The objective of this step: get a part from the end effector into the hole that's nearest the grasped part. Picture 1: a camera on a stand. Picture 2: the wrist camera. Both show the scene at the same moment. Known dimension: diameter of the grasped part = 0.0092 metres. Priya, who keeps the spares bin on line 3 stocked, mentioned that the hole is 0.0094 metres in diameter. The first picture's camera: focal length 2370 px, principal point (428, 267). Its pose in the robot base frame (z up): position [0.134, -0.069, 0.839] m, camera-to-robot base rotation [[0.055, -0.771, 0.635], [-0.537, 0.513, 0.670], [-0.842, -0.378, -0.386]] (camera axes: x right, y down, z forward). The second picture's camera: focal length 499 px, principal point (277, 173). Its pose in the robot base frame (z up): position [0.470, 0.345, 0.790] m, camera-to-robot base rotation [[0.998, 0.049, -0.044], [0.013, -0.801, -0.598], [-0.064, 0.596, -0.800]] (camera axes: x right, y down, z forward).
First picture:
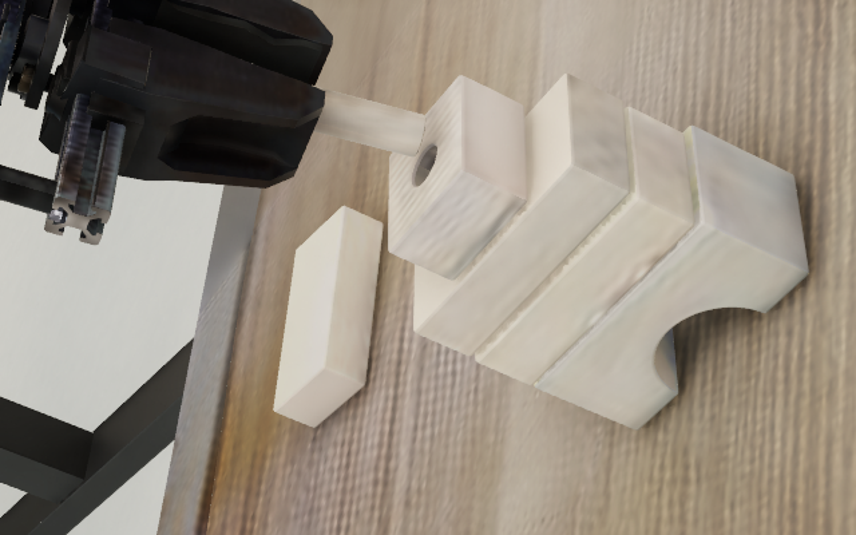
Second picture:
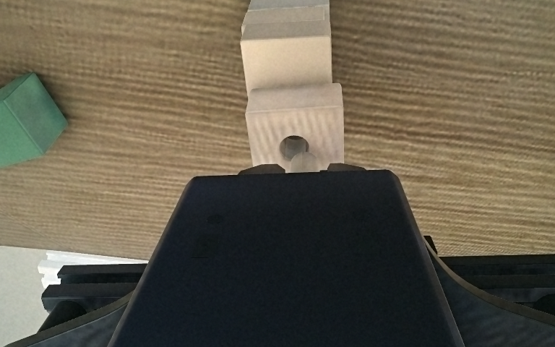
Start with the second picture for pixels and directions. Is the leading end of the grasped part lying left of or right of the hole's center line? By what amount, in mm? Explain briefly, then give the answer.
Leading end at (304, 164), hole at (294, 149)
Gap along the axis ≈ 3.5 mm
Pushed straight in, it lands at (304, 158)
Its miss has a component of 10.9 px right
Scale that way ≈ 3.07 px/mm
Offset = 10.9 / 3.07 = 3.6 mm
=> right, 3.6 mm

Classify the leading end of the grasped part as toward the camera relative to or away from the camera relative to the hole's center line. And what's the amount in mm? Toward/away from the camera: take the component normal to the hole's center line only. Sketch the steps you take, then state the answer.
The second picture: leading end at (304, 164), hole at (294, 149)
The first picture: leading end at (419, 136), hole at (423, 164)
Let g be the gap along the axis, d the offset away from the second picture's camera, and s the offset to the right in the second picture
s ≈ 3.6 mm
In the second picture it looks 4.9 mm out along the axis: 0.56 g + 0.83 d - 0.02 s = 4.9
In the first picture it looks 3.2 mm out along the axis: 0.93 g - 0.26 d + 0.26 s = 3.2
Solving: g = 3.5 mm, d = 3.7 mm
=> away, 3.7 mm

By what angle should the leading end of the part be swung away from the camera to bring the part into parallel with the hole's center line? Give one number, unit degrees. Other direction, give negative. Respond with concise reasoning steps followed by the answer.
If it were straight, the part would be seen about 36° from end-on
It's seen about 21° from end-on
Its tail end leans 36 - 21 = 15° toward the camera, so its leading end points away from the camera
=> -15

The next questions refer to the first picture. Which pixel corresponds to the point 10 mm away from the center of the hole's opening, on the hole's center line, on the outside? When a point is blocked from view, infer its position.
(383, 145)

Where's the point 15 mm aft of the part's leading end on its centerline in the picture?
(351, 118)

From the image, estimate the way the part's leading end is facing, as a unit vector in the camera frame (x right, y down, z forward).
[0.95, 0.24, 0.20]

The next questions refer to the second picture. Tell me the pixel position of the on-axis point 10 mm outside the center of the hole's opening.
(293, 167)

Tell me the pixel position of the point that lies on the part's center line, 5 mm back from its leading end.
(304, 170)

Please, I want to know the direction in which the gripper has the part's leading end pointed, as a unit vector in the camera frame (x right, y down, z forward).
[0.05, -0.37, 0.93]

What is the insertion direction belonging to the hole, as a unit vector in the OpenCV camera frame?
[0.06, -0.60, 0.80]

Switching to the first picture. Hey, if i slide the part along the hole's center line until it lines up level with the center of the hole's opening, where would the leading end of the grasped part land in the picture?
(433, 142)
